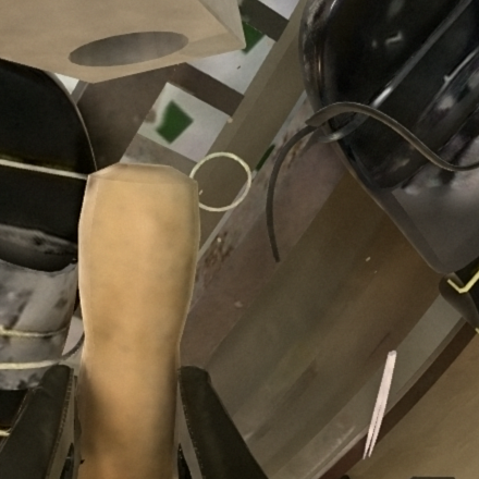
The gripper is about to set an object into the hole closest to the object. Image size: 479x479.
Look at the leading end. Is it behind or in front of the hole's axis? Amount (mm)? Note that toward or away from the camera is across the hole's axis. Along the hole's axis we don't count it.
In front, 4 mm
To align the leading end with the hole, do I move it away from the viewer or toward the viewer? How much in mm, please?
Away, 4 mm
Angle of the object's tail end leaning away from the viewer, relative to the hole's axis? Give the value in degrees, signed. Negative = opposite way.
+5.0
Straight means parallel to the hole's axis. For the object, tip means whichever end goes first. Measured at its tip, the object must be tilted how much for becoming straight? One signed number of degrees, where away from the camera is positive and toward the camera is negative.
+5.0°
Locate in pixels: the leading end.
(144, 164)
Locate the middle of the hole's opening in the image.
(128, 50)
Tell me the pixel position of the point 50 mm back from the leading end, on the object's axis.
(127, 410)
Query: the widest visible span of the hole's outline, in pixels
122 px
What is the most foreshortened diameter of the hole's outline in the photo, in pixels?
31 px
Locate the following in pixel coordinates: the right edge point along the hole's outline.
(189, 41)
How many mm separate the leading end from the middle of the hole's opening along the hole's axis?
23 mm
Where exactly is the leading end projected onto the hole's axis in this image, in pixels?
(146, 165)
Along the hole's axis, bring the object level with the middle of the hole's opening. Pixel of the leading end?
(126, 45)
